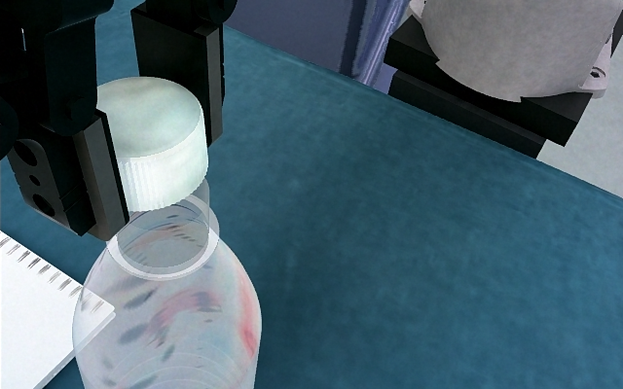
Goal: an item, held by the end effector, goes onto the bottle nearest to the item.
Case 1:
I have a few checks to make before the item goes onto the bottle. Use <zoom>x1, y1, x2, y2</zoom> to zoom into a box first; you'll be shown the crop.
<zoom>10, 70, 270, 330</zoom>
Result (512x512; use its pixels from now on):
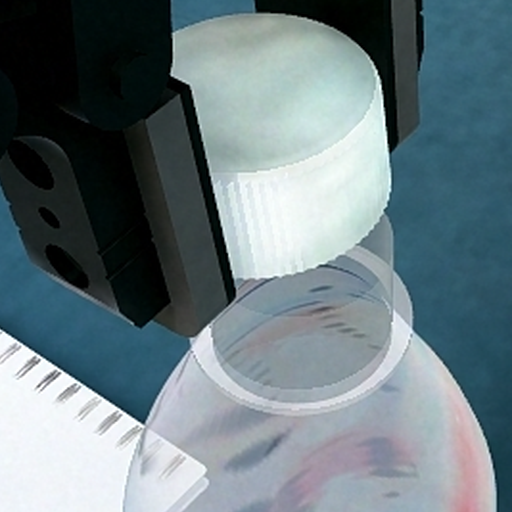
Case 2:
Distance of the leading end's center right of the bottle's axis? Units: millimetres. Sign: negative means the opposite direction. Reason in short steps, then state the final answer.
Leading end at (266, 190), bottle at (302, 315)
Gap along the axis ≈ 24.0 mm
Pushed straight on, it lands at (276, 302)
Its miss has a component of 24.2 px left
Scale that way ≈ 7.03 px/mm
Offset = 24.2 / 7.03 = 3.4 mm
Answer: -3.4
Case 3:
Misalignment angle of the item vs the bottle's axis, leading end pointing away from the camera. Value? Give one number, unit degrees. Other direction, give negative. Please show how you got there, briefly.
If it were straight, the item would be seen about 43° from end-on
It's seen about 47° from end-on
Its upper end leans 47 - 43 = 4° farther from the camera, so its leading end points closer to the camera
Answer: -4
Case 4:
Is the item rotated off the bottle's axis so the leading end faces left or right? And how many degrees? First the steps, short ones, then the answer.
Leading end at (266, 190)
10 mm back along its center line: (256, 133)
If it were straight, that would be at (261, 136)
The difference has a component of 5.0 px left
At about 8.1 px/mm, that's 5.0 / 8.1 = 0.6 mm
Its upper end leans asin(0.6 / 10) = 3° that way, so its leading end points right
Answer: right, 3°
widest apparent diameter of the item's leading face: 254 px
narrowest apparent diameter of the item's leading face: 169 px
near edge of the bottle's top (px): (309, 407)
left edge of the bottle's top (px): (186, 325)
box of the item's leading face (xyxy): [138, 109, 391, 281]
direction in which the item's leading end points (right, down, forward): [-0.05, 0.69, 0.72]
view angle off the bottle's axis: 38°
